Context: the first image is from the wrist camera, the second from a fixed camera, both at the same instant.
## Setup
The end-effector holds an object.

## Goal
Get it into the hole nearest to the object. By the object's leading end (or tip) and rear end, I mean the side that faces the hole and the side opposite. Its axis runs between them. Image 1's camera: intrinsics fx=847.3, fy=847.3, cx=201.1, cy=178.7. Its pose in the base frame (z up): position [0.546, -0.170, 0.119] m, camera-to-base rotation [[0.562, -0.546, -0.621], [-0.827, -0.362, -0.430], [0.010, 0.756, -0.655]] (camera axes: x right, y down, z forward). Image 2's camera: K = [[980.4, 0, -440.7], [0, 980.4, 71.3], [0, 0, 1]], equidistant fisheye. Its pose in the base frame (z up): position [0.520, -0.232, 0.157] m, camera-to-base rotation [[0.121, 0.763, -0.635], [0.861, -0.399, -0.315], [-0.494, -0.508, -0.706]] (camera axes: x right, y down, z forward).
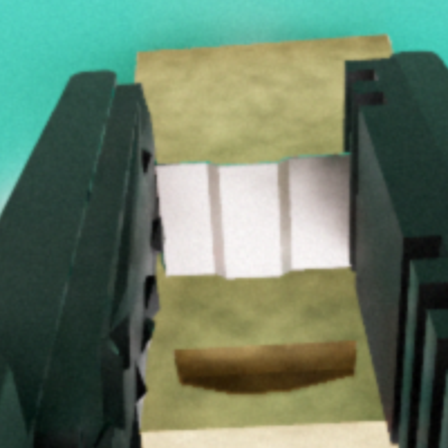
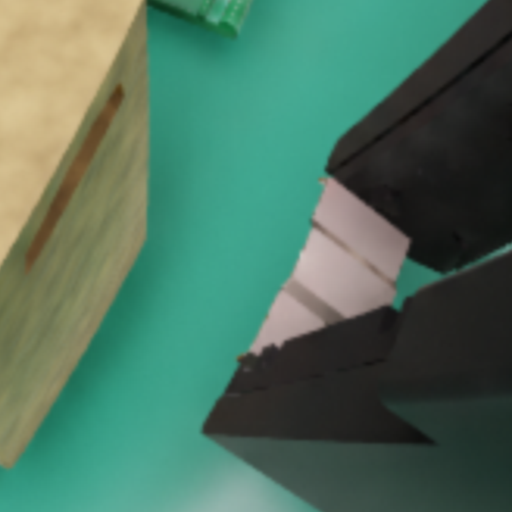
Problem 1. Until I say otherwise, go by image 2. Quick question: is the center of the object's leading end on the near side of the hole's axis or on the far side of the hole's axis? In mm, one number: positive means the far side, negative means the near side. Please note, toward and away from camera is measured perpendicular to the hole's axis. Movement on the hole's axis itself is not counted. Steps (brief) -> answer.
Image 2: leading end at (289, 262), hole at (76, 171)
Image 1: leading end at (262, 267), hole at (266, 368)
Let g be the gap along the axis, d the offset away from image 2's camera, and s the offset downward in image 2
s ≈ -0.5 mm
In image 2 it looks 19.9 mm out along the axis: 0.97 g + 0.24 d = 19.9
In image 1 it looks 8.4 mm out along the axis: 0.47 g + 0.82 d + 0.34 s = 8.4
Solving: g = 20.9 mm, d = -1.5 mm
Answer: -1.5
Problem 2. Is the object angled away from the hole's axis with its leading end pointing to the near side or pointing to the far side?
near side
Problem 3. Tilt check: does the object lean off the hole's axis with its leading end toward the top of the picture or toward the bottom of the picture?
up
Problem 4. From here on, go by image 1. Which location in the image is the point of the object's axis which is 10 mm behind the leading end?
(256, 159)
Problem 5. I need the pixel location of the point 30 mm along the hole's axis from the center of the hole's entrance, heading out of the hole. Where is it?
(256, 182)
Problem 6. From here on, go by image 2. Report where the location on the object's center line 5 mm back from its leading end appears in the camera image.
(331, 294)
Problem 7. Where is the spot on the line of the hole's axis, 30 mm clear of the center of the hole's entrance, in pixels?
(379, 314)
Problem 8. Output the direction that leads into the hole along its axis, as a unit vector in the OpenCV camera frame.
[-0.64, -0.34, 0.69]
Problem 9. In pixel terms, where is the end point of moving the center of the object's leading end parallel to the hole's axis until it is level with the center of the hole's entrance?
(75, 163)
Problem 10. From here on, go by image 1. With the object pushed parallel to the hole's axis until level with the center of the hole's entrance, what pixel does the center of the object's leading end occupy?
(267, 383)
